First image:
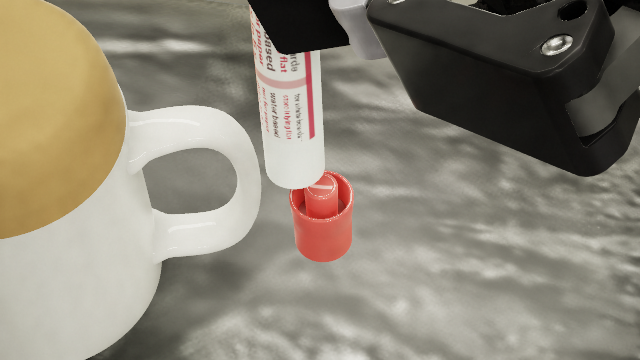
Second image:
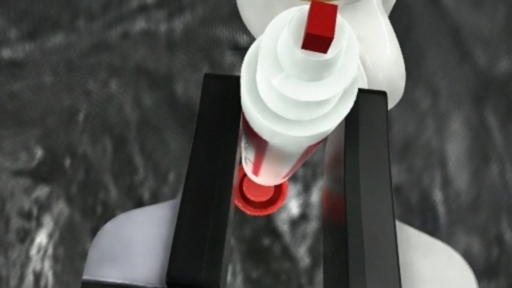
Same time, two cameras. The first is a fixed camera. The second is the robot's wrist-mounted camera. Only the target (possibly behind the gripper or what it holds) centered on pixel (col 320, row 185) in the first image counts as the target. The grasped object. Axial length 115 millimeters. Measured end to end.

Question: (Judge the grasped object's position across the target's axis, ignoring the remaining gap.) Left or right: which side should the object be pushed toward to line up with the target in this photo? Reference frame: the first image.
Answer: right

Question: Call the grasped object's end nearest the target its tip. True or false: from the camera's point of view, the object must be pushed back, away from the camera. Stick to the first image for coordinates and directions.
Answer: False

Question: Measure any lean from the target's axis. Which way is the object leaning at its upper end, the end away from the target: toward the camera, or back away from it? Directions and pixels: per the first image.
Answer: Back away from it

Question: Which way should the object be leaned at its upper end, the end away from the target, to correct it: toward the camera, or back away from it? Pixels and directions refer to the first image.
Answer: Toward the camera

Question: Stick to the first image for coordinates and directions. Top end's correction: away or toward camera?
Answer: toward
